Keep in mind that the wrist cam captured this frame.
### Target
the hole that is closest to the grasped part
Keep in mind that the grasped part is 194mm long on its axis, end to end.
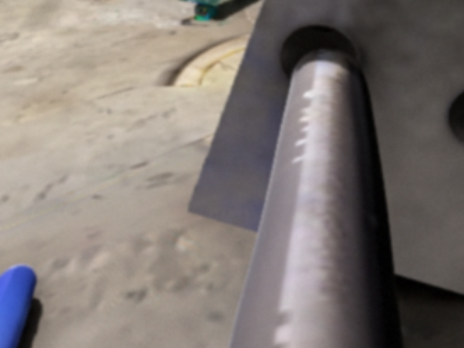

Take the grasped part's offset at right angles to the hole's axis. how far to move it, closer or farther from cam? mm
closer, 5.1 mm

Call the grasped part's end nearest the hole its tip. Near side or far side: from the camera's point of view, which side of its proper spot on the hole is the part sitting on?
Far side

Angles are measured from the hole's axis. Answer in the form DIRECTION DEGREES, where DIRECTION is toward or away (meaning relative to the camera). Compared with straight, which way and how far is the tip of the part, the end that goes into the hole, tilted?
away 6

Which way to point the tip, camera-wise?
Toward the camera.

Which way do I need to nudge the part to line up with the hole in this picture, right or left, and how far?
Left, 2.9 mm

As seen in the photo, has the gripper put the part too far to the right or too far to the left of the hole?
It has put it too far to the right.
